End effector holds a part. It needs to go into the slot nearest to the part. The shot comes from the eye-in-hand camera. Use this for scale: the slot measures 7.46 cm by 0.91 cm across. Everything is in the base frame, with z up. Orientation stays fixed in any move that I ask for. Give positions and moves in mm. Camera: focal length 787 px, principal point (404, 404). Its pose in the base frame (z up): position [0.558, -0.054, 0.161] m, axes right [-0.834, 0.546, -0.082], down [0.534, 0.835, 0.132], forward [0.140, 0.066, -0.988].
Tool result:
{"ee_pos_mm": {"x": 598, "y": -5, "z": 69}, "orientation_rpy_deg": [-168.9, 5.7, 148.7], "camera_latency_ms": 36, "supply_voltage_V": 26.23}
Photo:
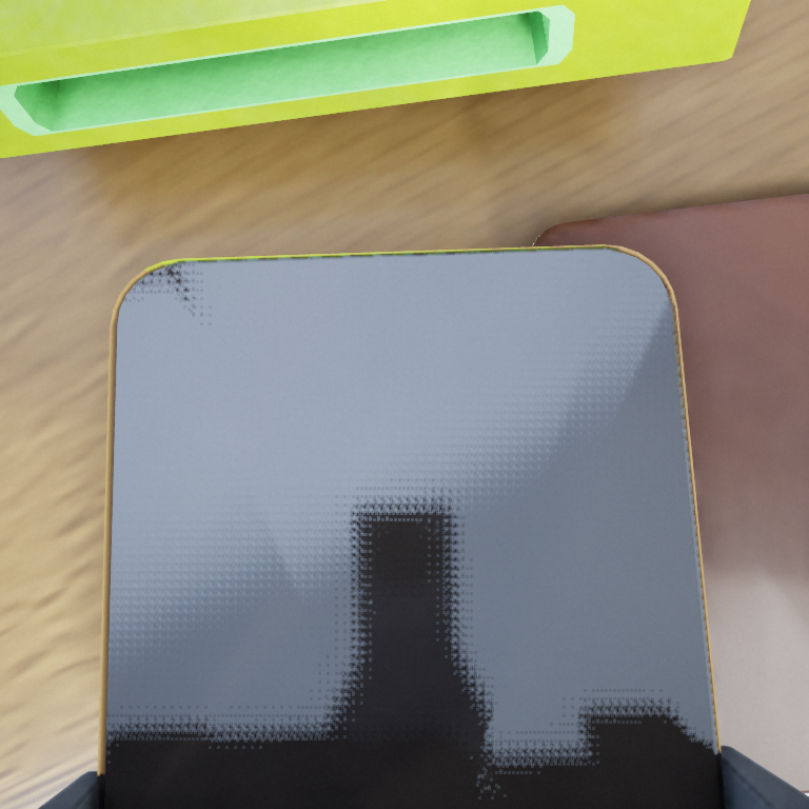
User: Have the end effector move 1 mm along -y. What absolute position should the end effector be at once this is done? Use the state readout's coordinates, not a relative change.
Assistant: {"x": 598, "y": -6, "z": 69}
